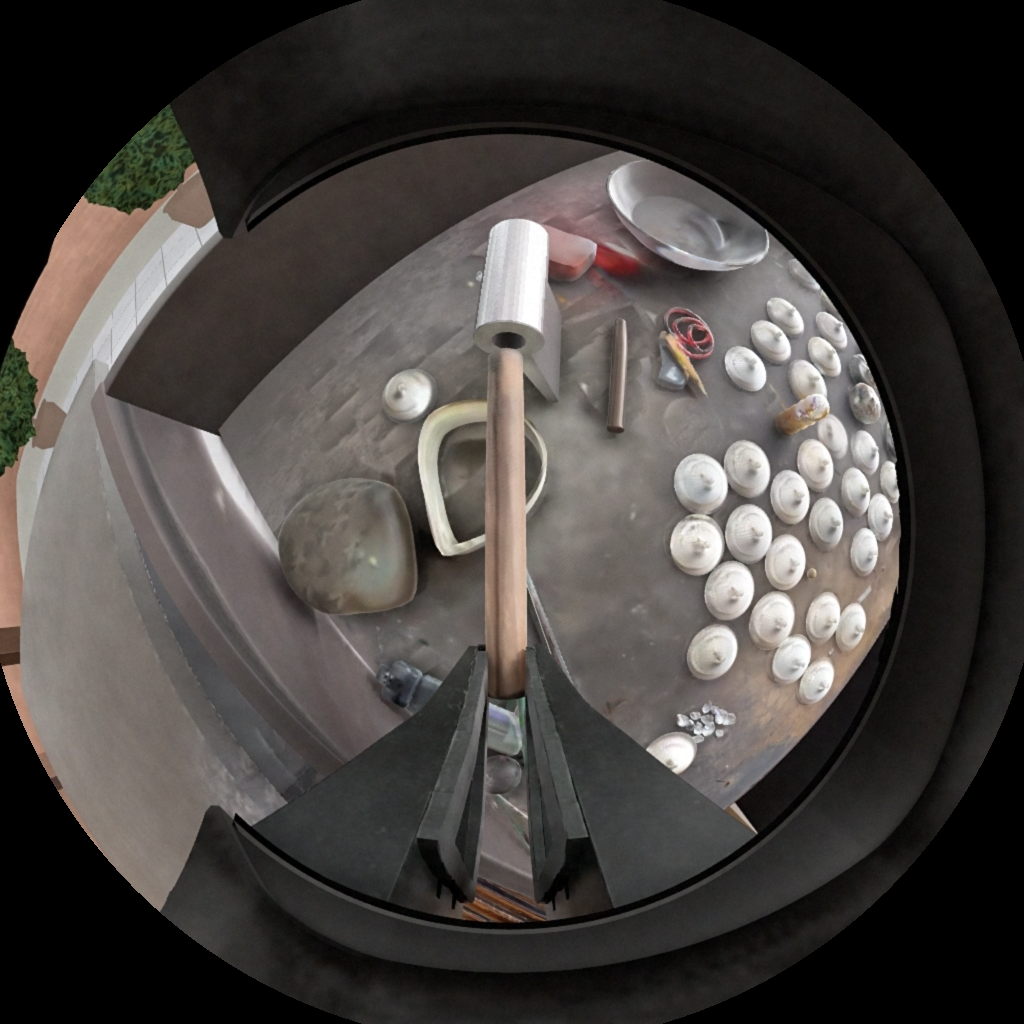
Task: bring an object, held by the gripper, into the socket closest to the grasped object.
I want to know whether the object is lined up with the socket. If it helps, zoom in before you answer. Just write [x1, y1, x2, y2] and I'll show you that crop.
[380, 250, 630, 500]
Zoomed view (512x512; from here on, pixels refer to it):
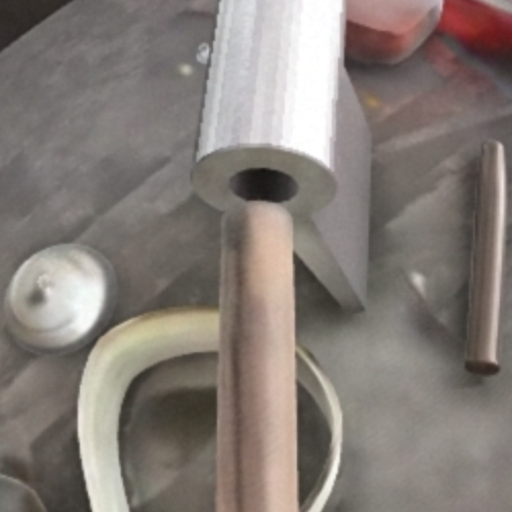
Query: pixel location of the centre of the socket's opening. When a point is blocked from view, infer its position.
[263, 186]
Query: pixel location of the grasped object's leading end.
[256, 221]
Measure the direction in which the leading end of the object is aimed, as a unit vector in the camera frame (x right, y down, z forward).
[-0.01, -0.98, 0.21]
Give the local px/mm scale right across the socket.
5.9
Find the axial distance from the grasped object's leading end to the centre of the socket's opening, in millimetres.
10
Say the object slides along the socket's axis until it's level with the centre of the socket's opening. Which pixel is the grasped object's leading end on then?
[261, 168]
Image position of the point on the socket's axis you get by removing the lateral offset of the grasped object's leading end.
[258, 237]
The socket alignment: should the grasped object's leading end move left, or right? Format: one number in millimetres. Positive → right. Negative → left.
1
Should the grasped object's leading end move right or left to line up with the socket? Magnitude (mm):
1 mm right
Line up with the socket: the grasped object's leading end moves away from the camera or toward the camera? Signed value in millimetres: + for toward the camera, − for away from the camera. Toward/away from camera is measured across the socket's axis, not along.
-6
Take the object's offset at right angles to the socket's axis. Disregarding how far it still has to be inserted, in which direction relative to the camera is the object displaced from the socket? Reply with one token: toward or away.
toward
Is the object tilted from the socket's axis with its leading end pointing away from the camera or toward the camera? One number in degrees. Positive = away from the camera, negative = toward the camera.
7.8
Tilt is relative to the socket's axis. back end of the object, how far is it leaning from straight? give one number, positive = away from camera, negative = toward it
-7.8°
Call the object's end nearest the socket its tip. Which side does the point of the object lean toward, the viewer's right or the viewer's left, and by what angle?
The viewer's left, 4.2°
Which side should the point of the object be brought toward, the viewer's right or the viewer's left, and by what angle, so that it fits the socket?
The viewer's right, 4.2°
